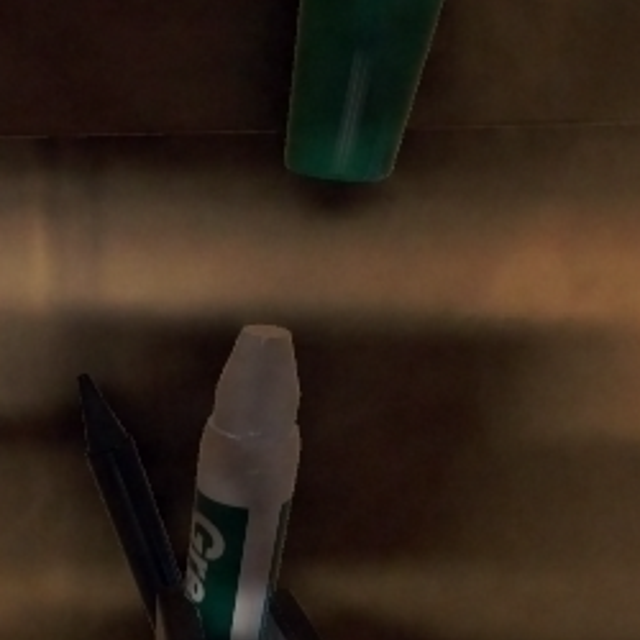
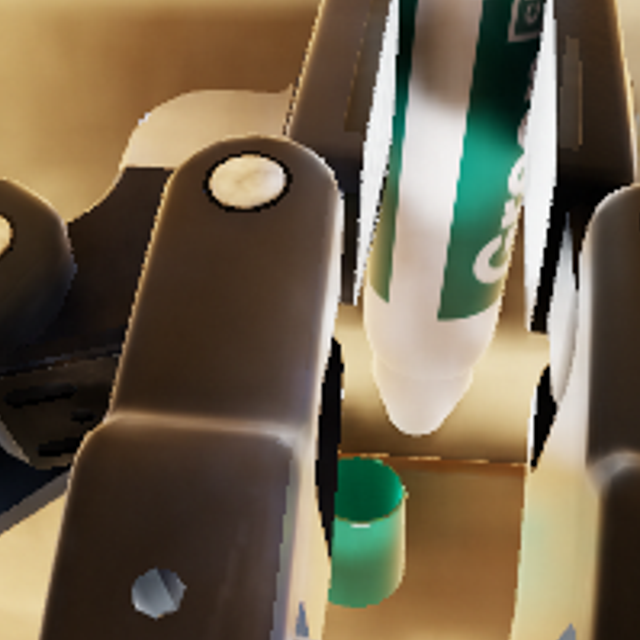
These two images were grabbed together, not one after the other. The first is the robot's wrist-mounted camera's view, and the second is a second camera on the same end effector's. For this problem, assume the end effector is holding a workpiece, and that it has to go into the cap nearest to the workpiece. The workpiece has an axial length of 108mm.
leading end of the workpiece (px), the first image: (266, 330)
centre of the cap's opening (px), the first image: (336, 169)
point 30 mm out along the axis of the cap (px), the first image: (299, 356)
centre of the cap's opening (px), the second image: (359, 488)
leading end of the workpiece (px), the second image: (416, 414)
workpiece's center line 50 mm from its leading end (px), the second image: (454, 132)
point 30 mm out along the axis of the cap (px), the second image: (369, 357)
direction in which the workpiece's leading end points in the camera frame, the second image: [-0.07, 0.61, 0.79]
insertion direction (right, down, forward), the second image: [-0.08, 0.69, 0.72]
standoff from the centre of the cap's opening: 23.8 mm
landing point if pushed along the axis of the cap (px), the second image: (402, 515)
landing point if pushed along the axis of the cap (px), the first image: (292, 174)

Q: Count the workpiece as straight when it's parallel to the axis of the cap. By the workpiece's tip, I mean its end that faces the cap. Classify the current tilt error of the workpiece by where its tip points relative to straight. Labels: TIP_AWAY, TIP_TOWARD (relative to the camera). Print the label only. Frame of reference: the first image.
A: TIP_AWAY

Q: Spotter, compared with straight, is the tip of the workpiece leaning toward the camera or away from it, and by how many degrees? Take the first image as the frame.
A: Away from the camera, 6°

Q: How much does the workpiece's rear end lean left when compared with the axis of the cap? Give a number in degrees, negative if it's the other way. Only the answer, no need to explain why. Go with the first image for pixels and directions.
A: -2

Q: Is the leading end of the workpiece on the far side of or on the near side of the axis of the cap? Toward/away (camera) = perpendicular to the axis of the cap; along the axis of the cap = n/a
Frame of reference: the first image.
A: near side
